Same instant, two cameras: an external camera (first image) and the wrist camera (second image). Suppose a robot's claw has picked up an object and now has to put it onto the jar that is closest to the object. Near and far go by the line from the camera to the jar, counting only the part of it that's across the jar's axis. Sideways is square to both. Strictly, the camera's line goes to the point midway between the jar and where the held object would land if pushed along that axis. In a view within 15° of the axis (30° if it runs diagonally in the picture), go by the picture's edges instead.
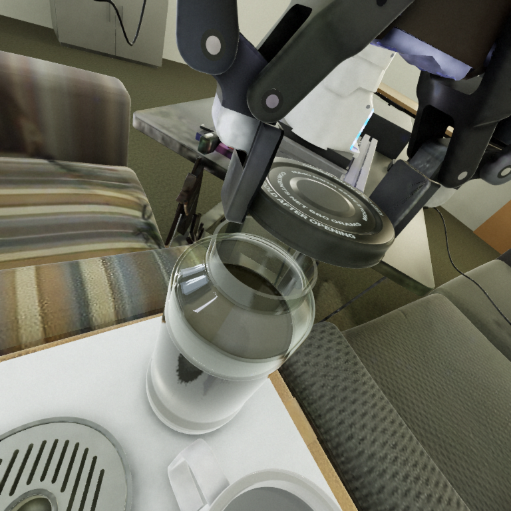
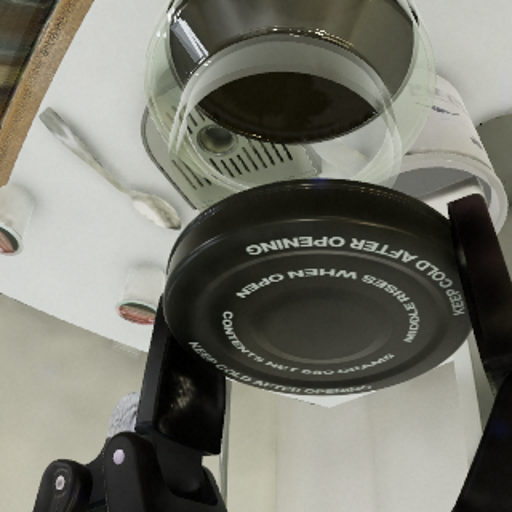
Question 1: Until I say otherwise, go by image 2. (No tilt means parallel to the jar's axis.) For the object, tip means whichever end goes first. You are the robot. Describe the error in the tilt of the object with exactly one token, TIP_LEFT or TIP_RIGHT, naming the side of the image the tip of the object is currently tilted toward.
TIP_RIGHT
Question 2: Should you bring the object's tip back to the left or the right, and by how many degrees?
The left, 2°
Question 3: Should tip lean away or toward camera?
toward
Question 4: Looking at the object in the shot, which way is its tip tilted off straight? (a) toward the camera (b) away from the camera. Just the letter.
b
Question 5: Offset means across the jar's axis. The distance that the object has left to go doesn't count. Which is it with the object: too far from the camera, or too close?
Too far from the camera, 5.5 mm.
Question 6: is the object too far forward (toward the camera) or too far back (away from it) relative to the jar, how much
too far back, 5.5 mm
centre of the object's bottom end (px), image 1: (312,214)
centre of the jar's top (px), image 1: (267,252)
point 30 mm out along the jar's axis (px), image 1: (291,208)
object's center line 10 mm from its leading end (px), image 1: (323,194)
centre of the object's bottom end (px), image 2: (321,294)
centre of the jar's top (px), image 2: (284,164)
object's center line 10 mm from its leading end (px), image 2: (320,333)
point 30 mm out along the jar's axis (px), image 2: (280,260)
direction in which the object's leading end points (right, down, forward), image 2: [0.00, -0.70, 0.71]
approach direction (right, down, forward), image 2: [-0.02, -0.76, 0.65]
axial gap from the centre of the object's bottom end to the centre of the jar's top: 35.3 mm
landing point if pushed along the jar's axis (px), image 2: (318,179)
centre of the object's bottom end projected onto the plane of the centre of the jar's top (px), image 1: (279,266)
